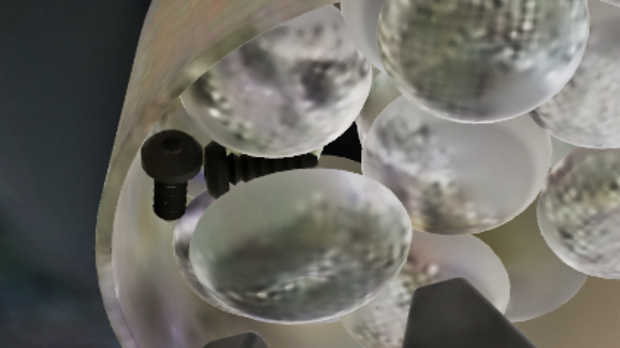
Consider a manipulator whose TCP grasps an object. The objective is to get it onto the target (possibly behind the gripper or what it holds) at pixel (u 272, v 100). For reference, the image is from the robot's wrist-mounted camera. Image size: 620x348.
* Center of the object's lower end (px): (299, 235)
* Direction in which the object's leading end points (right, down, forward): [-0.10, -0.80, 0.59]
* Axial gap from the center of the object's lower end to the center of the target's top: 15.3 mm
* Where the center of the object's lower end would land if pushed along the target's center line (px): (299, 106)
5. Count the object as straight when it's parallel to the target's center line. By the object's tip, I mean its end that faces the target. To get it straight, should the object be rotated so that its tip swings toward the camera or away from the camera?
Away from the camera
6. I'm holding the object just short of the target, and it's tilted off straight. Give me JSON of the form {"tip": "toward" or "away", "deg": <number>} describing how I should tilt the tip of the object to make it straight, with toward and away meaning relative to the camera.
{"tip": "away", "deg": 13}
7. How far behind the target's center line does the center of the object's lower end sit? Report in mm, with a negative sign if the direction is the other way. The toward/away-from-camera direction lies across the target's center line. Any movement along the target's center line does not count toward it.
+0.6
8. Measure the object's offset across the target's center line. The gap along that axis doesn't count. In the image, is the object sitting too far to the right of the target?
Yes
